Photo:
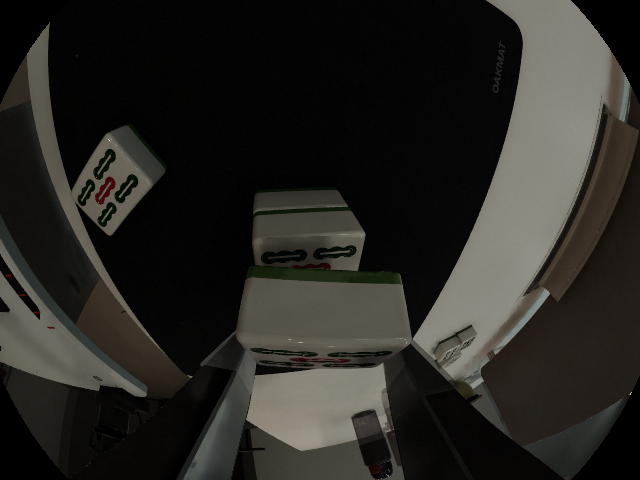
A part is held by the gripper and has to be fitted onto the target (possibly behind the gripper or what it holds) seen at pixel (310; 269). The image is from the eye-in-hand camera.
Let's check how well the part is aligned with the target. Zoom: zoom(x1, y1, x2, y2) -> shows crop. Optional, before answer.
zoom(230, 190, 470, 430)
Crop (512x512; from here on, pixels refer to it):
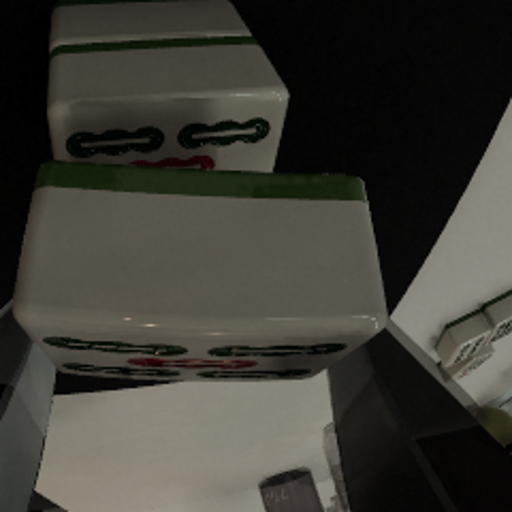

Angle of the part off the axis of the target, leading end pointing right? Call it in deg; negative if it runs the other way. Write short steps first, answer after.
Leading end at (195, 224)
20 mm back along its center line: (194, 351)
If it were straight, that would be at (228, 337)
The difference has a component of 36.5 px left
At about 7.51 px/mm, that's 36.5 / 7.51 = 4.9 mm
Its back end leans asin(4.9 / 20) = 14° that way, so its leading end points right
=> 14

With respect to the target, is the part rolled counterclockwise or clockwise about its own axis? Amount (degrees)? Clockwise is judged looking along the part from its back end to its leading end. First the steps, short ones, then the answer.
Across its leading end, its midline runs from (53, 215) to (332, 227)
Matched to the target, that would run from (53, 213) to (330, 229)
So it's rolled about 2° counterclockwise
=> Counterclockwise, 2 degrees

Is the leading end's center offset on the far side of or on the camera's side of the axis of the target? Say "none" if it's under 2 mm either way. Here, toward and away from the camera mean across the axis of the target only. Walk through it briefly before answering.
Leading end at (195, 224), target at (172, 168)
Gap along the axis ≈ 19.7 mm
Pushed straight on, it lands at (172, 142)
Its miss has a component of 25.1 px towards the camera
Scale that way ≈ 3.91 px/mm
Offset = 25.1 / 3.91 = 6.4 mm
=> Camera's side

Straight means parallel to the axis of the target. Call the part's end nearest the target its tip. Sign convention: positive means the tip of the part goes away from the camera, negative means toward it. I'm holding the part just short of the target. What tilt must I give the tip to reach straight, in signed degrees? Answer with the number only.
10

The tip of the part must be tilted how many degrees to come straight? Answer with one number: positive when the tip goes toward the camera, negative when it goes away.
-10°

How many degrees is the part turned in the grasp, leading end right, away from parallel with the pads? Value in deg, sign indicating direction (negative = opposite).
0

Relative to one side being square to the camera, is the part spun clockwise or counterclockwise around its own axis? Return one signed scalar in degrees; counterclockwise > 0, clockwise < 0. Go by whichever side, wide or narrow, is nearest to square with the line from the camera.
-5
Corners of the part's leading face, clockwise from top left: (35, 154), (368, 171), (305, 267), (67, 258)
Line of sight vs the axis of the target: 45 degrees
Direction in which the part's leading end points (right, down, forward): [0.01, -0.76, 0.65]
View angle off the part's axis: 63 degrees
